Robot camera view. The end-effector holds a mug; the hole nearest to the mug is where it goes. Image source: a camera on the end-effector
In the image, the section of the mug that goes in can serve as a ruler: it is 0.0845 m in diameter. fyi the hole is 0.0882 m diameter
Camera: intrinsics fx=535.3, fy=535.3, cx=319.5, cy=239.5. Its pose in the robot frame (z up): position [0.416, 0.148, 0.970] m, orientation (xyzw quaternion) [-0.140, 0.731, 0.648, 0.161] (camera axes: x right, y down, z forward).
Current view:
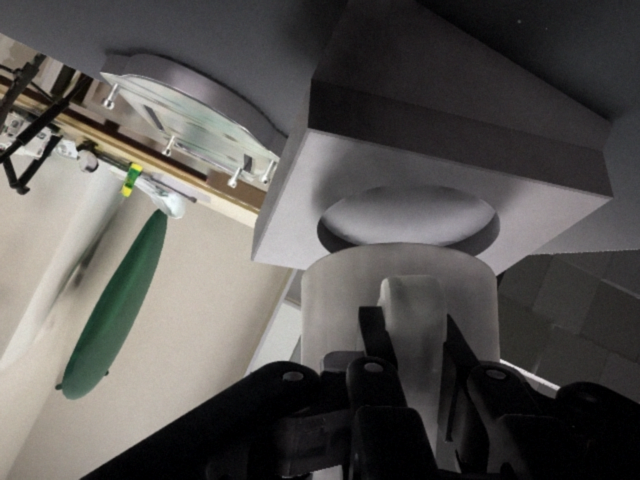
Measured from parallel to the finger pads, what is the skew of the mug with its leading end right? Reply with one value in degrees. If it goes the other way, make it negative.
0

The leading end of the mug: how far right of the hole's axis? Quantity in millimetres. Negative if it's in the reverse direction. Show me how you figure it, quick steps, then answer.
Leading end at (396, 284), hole at (406, 234)
Gap along the axis ≈ 32.1 mm
Pushed straight in, it lands at (395, 221)
Its miss has a component of 10.7 px left
Scale that way ≈ 2.11 px/mm
Offset = 10.7 / 2.11 = 5.1 mm
Answer: -5.1

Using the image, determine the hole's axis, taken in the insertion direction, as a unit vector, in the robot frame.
[0.35, 0.35, -0.87]

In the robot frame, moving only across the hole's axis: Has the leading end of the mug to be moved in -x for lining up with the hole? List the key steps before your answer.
Move right ≈ 5.1 mm, along [-0.90, -0.15, -0.42]
Move away from the camera ≈ 13.2 mm, along [-0.28, 0.92, 0.27]
x: 5.1 × -0.9 + 13.2 × -0.28 = -8.3 mm
Answer: Yes

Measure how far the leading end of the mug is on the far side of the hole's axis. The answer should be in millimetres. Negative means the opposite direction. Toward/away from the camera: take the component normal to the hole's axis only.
-13.2

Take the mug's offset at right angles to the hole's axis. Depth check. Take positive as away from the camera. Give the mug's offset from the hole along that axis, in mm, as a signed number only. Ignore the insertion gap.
-13.2

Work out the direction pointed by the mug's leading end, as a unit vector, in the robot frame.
[0.35, 0.34, -0.87]

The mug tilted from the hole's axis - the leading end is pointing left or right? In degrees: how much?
0 deg

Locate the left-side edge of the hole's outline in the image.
(317, 236)

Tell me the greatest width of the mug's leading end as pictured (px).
194

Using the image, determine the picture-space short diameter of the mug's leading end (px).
75

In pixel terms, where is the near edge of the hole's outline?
(405, 183)

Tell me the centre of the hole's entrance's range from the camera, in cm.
26.5 cm

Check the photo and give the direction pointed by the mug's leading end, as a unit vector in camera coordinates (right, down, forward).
[0.05, -0.89, 0.45]

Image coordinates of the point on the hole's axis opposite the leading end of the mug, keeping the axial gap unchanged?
(408, 295)
